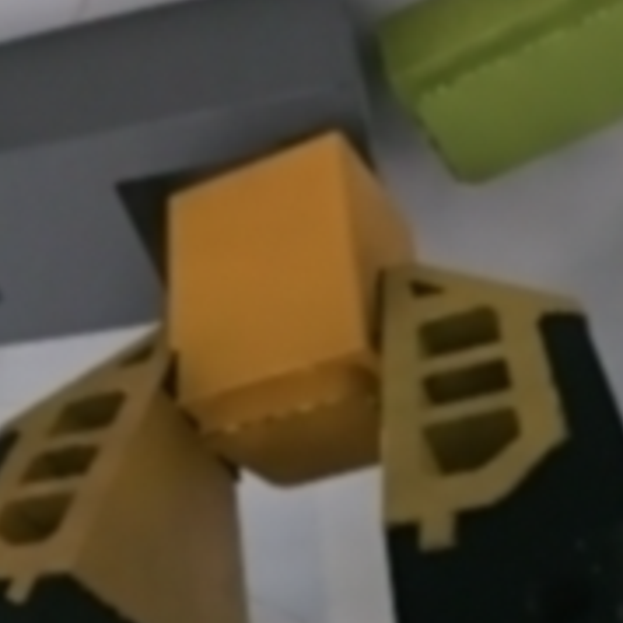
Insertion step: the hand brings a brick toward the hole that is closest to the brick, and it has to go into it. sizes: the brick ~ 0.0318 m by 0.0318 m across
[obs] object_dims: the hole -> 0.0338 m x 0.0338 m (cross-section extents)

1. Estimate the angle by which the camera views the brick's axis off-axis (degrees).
53°
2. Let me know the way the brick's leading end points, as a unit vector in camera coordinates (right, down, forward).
[-0.07, -0.74, 0.67]
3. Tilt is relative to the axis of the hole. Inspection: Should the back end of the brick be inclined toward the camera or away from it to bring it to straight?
The back end should be inclined 7° toward the camera.
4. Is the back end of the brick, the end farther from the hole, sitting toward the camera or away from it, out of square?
Away from it
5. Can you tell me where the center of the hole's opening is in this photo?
[230, 229]
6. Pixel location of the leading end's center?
[294, 214]
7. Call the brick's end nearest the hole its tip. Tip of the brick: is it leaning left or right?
Left.
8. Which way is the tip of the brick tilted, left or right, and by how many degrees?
Left, 2 degrees
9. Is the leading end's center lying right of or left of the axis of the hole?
Right
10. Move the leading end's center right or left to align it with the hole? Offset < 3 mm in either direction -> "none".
Left
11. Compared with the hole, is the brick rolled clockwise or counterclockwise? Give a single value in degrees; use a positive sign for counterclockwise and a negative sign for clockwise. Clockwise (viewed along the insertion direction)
+15
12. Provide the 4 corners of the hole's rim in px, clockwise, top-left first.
[111, 182], [302, 145], [339, 271], [170, 300]
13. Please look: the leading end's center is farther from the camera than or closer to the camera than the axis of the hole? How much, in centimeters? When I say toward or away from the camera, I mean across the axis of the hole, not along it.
Closer, 0.82 cm
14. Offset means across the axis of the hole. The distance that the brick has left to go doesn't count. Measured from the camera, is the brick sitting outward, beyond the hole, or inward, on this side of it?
Inward
